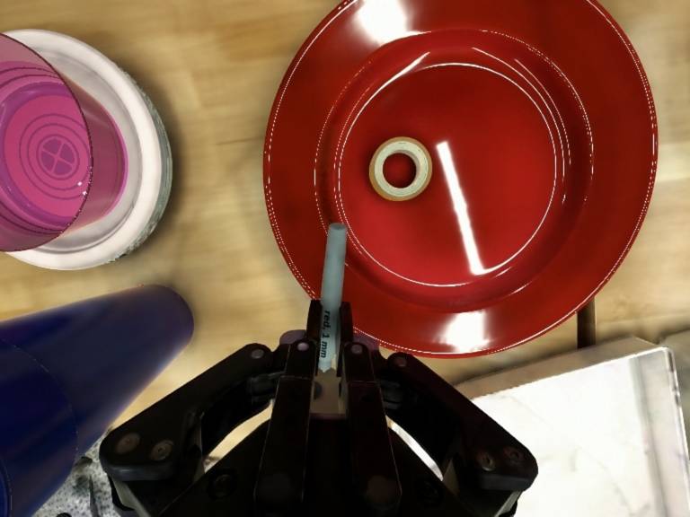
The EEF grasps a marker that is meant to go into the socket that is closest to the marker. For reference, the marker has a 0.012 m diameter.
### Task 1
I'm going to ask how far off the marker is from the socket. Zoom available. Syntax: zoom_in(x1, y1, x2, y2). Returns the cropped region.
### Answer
zoom_in(250, 290, 390, 430)
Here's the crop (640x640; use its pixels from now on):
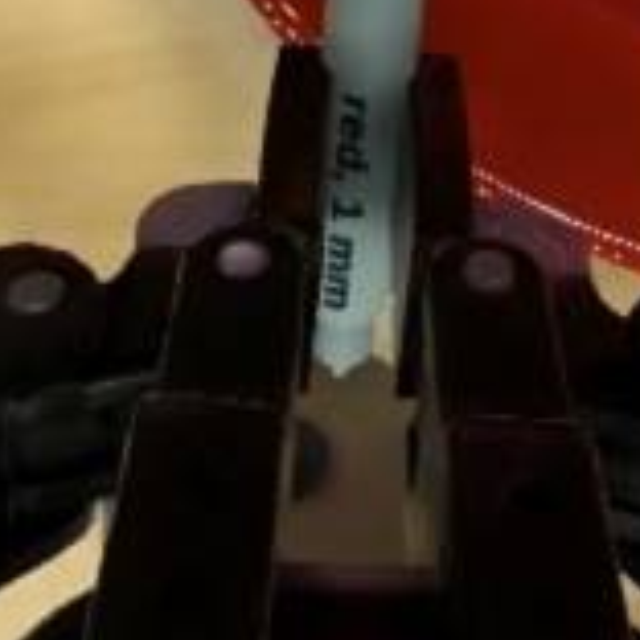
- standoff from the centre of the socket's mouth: 13.2 mm
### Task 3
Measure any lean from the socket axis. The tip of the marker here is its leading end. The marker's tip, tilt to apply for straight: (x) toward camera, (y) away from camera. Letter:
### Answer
x
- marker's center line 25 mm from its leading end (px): (350, 247)
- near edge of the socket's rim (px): (273, 505)
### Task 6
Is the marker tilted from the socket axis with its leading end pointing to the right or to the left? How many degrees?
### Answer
left, 1°
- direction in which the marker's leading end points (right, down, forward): [-0.10, 0.85, 0.51]
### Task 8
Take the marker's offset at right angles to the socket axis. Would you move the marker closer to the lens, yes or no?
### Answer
Yes
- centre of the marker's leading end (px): (338, 373)
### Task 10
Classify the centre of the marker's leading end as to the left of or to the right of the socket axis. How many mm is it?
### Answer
right, 8.0 mm
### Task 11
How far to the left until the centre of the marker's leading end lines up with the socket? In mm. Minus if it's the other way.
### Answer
8.0
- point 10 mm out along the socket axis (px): (279, 407)
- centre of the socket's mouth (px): (276, 458)
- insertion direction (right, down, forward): [-0.08, 0.89, 0.44]
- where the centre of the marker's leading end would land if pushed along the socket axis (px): (333, 439)
